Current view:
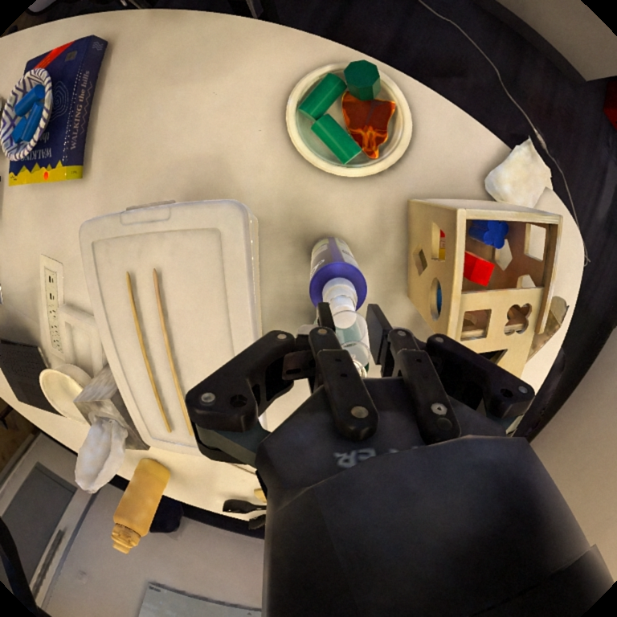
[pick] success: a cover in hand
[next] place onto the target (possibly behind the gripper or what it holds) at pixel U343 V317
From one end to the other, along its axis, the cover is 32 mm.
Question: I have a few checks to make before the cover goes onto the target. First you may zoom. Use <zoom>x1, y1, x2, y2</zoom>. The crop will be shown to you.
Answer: <zoom>290, 280, 400, 390</zoom>
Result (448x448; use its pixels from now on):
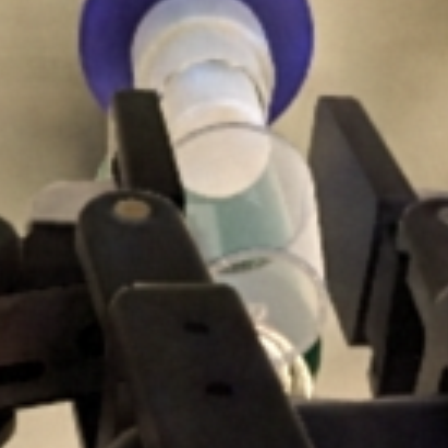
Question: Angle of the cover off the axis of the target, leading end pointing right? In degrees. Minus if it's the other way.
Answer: -1
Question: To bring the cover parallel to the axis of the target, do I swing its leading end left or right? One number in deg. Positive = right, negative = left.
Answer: 1
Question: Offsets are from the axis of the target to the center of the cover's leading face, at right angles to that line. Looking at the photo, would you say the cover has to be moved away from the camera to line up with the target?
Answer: Yes
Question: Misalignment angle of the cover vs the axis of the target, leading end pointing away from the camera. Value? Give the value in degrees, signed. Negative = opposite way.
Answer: 1
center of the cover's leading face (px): [229, 199]
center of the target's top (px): [219, 153]
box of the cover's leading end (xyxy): [144, 121, 313, 273]
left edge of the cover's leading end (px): [145, 217]
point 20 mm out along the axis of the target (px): [230, 210]
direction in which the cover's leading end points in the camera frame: [0.01, -0.40, 0.92]
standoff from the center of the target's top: 21.9 mm
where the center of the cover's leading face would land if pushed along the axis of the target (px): [216, 137]
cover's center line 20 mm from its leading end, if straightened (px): [242, 269]
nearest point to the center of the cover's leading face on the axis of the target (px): [231, 216]
